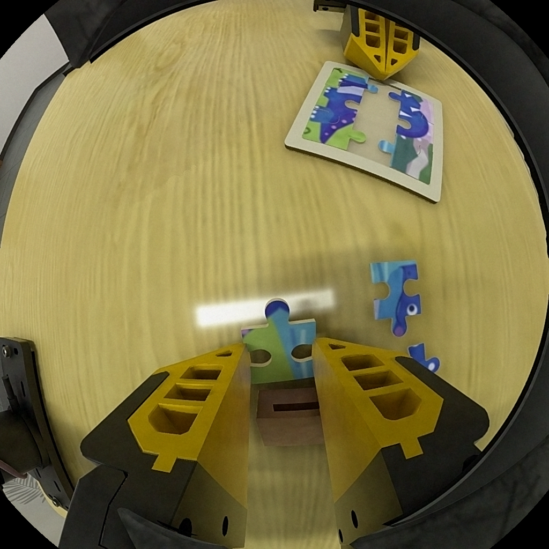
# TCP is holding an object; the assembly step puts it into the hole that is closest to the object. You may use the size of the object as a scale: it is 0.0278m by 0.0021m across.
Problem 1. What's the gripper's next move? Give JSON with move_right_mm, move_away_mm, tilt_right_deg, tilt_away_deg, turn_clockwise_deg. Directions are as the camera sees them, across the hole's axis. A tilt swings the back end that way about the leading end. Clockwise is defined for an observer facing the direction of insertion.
{"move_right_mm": 9.9, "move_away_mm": -12.9, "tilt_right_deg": 0, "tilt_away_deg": -5, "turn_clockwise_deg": 6}

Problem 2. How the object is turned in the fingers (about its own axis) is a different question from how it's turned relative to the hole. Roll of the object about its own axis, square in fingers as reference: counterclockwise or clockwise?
counterclockwise

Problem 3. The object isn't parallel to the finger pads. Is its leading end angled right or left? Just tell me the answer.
right

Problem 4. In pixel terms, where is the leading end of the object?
(283, 379)

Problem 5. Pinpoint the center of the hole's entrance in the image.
(308, 406)

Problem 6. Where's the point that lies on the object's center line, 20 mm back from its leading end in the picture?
(280, 344)

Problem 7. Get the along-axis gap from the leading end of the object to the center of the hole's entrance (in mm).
3.3

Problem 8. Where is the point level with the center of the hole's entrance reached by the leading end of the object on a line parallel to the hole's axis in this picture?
(284, 383)

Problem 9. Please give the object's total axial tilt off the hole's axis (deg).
5
